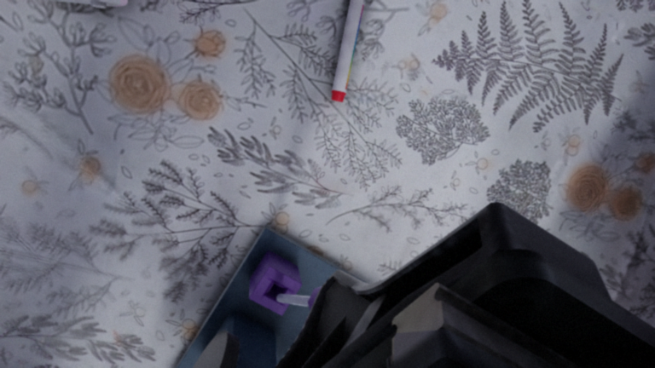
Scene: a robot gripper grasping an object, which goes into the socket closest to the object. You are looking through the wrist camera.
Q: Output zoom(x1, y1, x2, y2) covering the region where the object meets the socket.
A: zoom(230, 250, 330, 350)
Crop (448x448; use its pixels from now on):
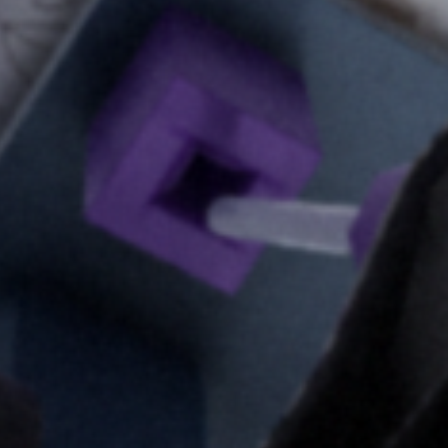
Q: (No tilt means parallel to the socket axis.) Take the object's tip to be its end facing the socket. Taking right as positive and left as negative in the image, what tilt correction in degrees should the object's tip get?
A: 14°
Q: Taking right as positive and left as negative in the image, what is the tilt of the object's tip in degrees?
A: -14°
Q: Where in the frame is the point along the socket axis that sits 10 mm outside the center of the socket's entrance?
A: x=207, y=214
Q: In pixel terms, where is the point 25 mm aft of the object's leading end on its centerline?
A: x=269, y=221
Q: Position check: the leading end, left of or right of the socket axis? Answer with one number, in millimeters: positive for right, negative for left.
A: +2.0
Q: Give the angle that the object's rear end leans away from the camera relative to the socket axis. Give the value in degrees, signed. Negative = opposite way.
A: -21
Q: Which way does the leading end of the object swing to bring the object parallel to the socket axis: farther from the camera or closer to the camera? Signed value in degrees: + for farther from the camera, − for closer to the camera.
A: -21
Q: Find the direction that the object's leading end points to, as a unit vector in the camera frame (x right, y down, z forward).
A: [-0.35, 0.21, 0.91]
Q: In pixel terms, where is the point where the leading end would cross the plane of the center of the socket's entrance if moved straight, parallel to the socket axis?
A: x=217, y=180
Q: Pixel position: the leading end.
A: x=221, y=215
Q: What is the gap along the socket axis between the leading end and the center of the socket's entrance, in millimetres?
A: 12.3
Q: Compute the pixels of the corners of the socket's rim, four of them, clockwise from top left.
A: x=191, y=138, x=256, y=173, x=216, y=234, x=151, y=200
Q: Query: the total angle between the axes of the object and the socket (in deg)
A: 25
